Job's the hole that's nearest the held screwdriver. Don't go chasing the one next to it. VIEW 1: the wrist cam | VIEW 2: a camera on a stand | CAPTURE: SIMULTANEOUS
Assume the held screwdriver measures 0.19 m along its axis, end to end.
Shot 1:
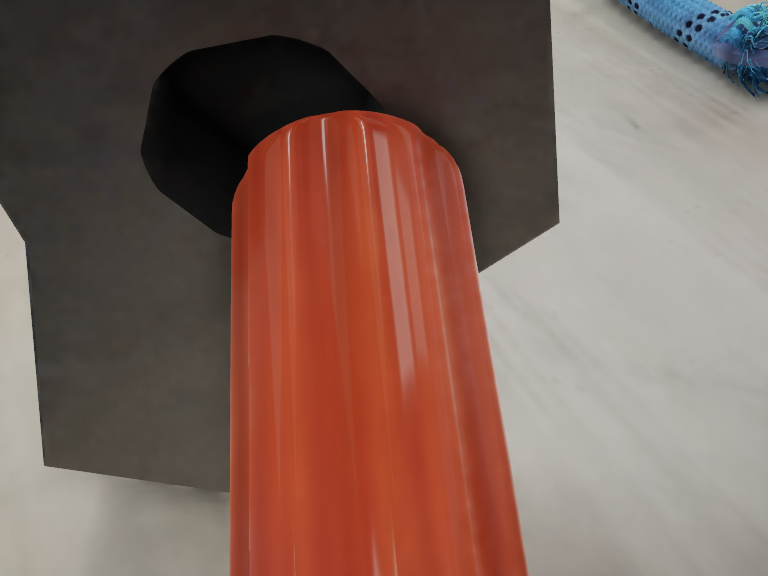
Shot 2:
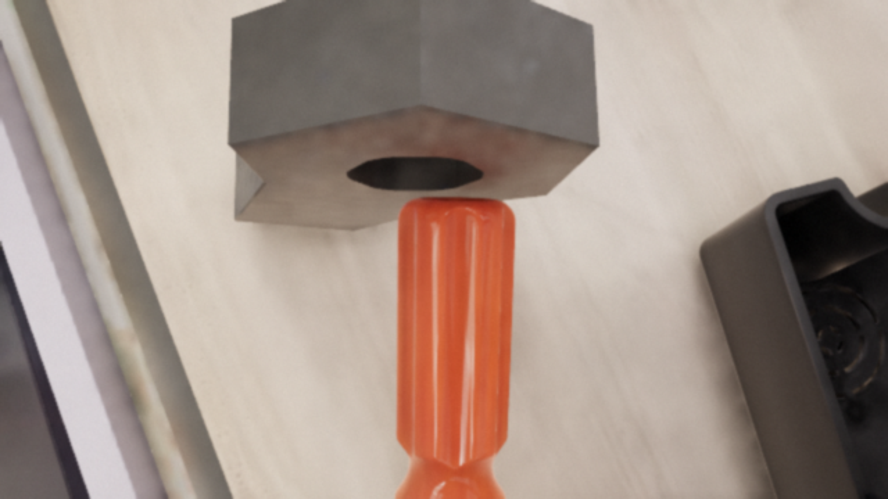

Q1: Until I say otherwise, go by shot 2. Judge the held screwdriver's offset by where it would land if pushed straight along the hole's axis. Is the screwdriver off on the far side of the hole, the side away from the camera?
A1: Yes

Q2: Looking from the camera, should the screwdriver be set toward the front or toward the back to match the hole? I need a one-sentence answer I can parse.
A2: It should be set toward the front.

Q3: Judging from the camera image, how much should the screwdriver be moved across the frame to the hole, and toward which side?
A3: 10.2 mm toward the left

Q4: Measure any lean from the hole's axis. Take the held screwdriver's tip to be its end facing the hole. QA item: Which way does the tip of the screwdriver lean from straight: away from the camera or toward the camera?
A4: The tip leans 15.6° toward the camera.

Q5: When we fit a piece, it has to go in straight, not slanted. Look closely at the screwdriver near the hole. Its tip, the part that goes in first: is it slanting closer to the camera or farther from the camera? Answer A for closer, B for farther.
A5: A

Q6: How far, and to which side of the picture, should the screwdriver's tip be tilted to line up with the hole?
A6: 1.9° to the left

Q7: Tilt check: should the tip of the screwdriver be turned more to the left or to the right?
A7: left

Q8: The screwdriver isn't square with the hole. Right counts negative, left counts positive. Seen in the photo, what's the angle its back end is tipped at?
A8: 1.9°
